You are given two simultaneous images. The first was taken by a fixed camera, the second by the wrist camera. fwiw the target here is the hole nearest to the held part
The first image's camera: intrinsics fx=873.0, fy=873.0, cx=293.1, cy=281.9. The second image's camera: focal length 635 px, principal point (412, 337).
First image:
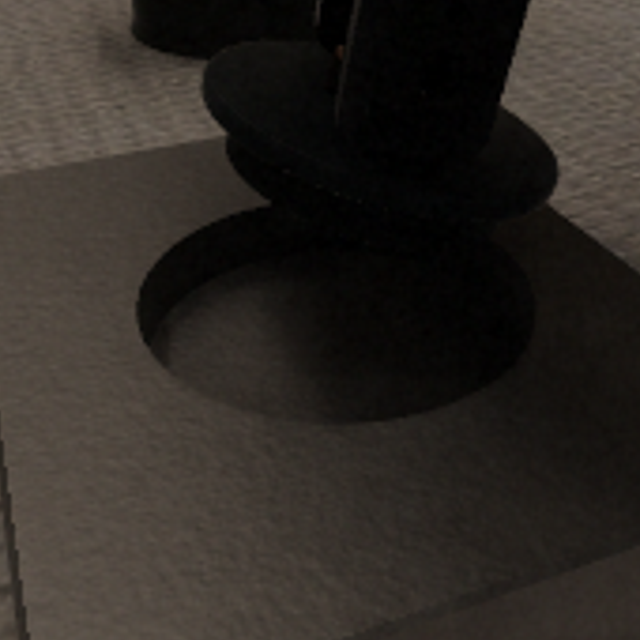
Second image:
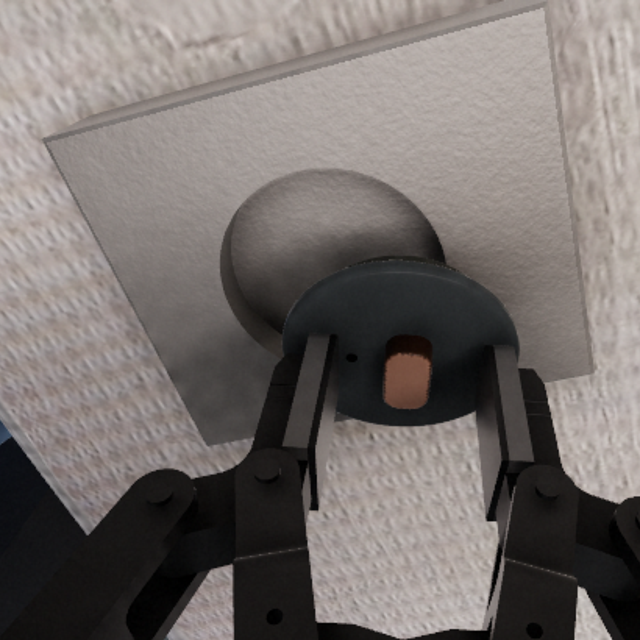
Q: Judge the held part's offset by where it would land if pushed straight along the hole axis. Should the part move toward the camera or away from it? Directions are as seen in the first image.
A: toward
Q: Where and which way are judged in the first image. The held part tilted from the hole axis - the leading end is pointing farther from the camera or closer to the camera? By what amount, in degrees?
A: 2° closer
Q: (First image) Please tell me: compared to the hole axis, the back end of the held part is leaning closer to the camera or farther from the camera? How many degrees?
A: 2° farther
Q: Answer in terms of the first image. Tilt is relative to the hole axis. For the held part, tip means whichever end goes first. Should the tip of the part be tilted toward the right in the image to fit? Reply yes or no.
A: yes
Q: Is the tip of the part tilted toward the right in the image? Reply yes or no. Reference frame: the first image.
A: no
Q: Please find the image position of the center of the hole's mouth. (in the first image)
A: (334, 289)
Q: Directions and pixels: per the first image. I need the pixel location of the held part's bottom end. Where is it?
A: (363, 176)
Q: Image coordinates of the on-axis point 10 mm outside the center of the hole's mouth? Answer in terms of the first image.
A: (334, 236)
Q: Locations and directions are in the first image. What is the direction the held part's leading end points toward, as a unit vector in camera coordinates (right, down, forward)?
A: [-0.25, 0.82, 0.51]
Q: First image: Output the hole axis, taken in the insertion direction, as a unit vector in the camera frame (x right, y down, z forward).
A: [0.03, 0.84, 0.55]
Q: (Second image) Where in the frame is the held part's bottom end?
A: (402, 324)
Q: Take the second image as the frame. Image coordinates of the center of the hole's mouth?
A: (333, 280)
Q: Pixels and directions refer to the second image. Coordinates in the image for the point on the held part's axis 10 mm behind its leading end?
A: (400, 352)
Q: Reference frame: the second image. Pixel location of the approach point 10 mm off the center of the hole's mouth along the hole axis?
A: (329, 297)
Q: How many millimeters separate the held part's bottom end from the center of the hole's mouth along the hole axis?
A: 10 mm
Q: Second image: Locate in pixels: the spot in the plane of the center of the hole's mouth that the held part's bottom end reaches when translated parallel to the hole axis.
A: (403, 306)
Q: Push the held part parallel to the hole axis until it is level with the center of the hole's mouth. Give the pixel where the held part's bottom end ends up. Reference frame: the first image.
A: (362, 227)
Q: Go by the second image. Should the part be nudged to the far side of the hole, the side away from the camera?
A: No
